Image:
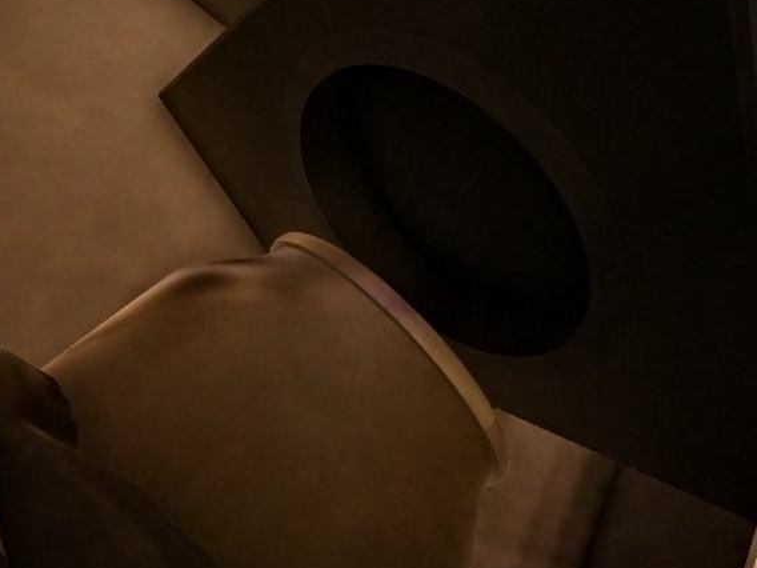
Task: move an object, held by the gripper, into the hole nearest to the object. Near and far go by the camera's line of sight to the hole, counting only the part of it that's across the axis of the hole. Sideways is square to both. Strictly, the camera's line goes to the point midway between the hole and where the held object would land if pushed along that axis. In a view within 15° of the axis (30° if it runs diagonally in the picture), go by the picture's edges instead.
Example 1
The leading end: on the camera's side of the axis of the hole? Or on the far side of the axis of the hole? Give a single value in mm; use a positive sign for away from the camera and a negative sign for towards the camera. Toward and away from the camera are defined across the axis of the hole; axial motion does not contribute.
-3.4
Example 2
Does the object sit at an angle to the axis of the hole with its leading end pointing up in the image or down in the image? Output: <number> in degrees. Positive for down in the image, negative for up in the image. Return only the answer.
2
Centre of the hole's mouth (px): (417, 231)
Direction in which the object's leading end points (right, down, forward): [0.73, -0.61, 0.29]
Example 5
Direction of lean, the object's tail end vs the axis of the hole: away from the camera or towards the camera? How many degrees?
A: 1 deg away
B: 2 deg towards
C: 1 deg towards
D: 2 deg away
D
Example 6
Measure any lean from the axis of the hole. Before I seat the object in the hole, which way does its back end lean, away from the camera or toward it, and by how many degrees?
Away from the camera, by 2 degrees.
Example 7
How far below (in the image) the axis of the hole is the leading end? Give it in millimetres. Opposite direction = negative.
11.5
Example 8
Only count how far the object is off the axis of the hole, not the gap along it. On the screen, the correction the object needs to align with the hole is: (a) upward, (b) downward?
(a) upward
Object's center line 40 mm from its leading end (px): (197, 525)
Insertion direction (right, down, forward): [0.70, -0.63, 0.34]
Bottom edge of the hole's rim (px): (544, 353)
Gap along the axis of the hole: 25.4 mm
